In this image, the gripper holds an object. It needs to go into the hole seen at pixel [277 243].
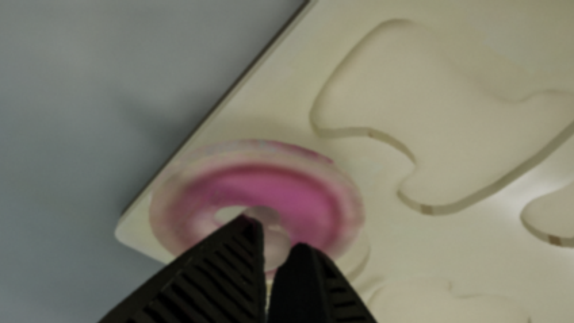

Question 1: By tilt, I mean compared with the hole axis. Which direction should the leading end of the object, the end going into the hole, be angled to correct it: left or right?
right

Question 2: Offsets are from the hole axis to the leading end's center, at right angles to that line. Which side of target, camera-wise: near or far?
Near.

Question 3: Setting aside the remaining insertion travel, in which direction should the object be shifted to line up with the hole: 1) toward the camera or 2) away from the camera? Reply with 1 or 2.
2

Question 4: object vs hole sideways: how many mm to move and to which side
5.0 mm, right

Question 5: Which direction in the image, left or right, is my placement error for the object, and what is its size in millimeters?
Left, 5.0 mm
